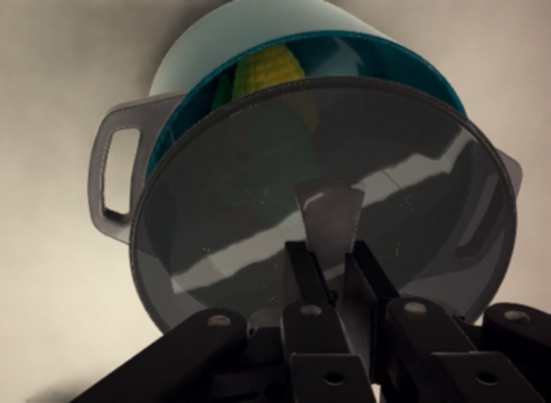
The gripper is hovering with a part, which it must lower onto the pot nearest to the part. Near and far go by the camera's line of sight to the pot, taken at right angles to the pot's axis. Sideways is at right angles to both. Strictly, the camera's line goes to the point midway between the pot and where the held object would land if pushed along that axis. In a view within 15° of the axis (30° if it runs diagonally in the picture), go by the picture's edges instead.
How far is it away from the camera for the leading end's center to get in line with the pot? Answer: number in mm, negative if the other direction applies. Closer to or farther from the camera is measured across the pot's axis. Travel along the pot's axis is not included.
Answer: -1
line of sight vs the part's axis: 37°
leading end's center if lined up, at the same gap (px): (334, 244)
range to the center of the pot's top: 20.6 cm
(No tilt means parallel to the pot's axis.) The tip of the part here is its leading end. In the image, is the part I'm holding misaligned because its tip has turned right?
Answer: Yes
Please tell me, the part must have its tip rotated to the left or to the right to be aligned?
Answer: To the left.
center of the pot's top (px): (310, 199)
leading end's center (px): (317, 254)
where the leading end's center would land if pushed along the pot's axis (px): (296, 209)
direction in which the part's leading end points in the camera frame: [0.02, -0.52, 0.86]
